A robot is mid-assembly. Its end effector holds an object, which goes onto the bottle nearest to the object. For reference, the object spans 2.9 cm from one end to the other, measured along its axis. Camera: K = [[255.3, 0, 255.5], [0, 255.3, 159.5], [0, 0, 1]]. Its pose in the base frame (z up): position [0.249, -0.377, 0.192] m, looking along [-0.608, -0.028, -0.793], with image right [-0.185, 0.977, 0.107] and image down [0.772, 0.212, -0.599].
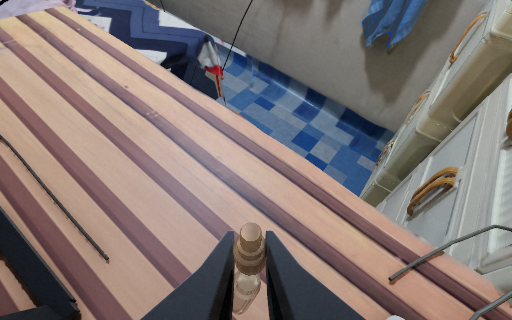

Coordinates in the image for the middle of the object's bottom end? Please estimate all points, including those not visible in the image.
(250, 258)
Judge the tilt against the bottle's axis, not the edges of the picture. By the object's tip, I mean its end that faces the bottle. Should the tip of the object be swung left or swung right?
It should be swung left.
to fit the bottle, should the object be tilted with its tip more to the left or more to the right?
left
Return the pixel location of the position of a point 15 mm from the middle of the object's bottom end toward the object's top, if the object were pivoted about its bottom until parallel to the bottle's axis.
(254, 247)
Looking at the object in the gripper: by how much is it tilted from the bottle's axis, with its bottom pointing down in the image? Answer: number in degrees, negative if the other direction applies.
2
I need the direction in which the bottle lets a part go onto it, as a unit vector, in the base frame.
[0.00, 0.00, -1.00]
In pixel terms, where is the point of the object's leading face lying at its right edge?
(266, 258)
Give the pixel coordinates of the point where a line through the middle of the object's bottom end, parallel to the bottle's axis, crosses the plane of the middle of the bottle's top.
(249, 262)
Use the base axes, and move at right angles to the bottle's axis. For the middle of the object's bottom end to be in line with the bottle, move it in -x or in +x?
+x
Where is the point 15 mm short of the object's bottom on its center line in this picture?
(250, 246)
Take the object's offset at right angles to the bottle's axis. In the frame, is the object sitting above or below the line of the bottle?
Above
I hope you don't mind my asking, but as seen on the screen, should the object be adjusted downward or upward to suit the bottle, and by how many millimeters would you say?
Downward, 7 mm
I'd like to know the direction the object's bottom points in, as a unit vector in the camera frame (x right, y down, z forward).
[-0.02, 0.62, 0.78]
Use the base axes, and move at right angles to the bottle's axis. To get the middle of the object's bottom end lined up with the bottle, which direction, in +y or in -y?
+y
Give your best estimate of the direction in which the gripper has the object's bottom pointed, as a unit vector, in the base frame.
[0.01, 0.09, -1.00]
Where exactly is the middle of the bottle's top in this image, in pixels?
(248, 278)
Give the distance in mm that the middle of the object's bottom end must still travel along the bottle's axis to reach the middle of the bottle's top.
Unclear from nearly end-on: probably 0 to 8 mm. A look from the side would help.
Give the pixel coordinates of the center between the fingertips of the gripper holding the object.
(249, 241)
